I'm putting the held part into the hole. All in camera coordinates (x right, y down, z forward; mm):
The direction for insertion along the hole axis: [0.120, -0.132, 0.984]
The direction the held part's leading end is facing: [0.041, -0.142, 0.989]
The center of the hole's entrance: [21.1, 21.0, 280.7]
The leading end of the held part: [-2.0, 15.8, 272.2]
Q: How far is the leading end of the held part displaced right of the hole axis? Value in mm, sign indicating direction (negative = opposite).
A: -22.0
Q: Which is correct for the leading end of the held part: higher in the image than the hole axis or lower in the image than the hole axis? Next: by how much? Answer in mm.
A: Higher, 6.3 mm
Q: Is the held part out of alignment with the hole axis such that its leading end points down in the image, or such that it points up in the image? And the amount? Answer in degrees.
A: Up, 1°
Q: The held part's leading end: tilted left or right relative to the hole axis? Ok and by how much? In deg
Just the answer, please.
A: Left, 5°
